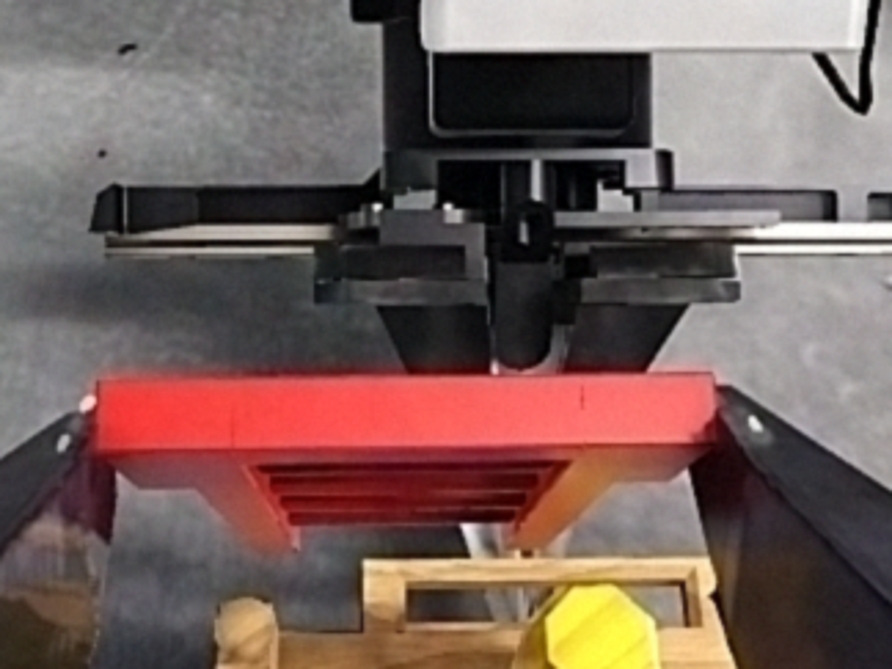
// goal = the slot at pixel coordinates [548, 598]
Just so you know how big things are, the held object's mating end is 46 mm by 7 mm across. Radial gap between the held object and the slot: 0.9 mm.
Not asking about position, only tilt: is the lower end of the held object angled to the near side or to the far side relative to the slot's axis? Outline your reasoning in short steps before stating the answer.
If it were straight, the held object would be seen about 19° from end-on
It's seen about 6° from end-on
Its upper end leans 19 - 6 = 13° to the near side, so its lower end points to the far side
Final answer: far side
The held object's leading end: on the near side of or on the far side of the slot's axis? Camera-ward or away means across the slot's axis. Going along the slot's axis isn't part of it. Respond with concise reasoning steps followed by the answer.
Lower end at x=400, y=532, slot at x=548, y=598
Gap along the axis ≈ 10.9 mm
Pushed straight in, it lands at x=399, y=554
Its miss has a component of 16.4 px to the far side
Scale that way ≈ 5.82 px/mm
Offset = 16.4 / 5.82 = 2.8 mm
Final answer: far side
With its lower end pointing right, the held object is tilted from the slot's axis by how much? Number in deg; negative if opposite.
-2
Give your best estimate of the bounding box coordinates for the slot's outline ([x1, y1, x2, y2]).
[397, 567, 696, 630]
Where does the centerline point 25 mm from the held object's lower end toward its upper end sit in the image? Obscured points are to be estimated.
x=401, y=513
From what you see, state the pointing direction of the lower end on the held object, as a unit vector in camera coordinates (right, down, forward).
[-0.04, 0.30, 0.95]
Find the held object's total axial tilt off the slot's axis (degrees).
13
